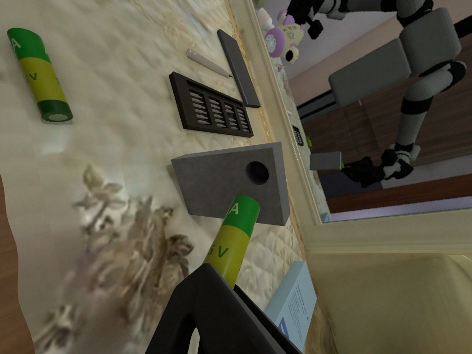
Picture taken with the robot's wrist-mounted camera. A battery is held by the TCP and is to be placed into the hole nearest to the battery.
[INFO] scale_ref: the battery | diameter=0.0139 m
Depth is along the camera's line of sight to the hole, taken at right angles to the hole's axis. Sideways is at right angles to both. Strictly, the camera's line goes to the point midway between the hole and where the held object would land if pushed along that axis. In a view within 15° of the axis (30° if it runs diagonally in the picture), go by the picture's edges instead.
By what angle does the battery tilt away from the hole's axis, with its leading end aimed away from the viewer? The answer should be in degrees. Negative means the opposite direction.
-12
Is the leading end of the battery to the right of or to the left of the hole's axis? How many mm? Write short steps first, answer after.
Leading end at [247, 202], hole at [256, 173]
Gap along the axis ≈ 29.8 mm
Pushed straight in, it lands at [267, 180]
Its miss has a component of 12.5 px to the right
Scale that way ≈ 1.55 px/mm
Offset = 12.5 / 1.55 = 8.1 mm
Final answer: right, 8.1 mm
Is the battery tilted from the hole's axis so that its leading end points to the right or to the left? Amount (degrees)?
left, 16 degrees
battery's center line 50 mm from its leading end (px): [197, 325]
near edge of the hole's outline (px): [264, 165]
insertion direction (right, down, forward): [0.48, -0.36, 0.80]
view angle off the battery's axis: 54 degrees
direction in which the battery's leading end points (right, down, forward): [0.36, -0.66, 0.67]
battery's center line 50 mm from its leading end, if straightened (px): [168, 291]
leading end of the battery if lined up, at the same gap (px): [234, 193]
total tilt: 20 degrees
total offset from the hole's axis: 8.3 mm
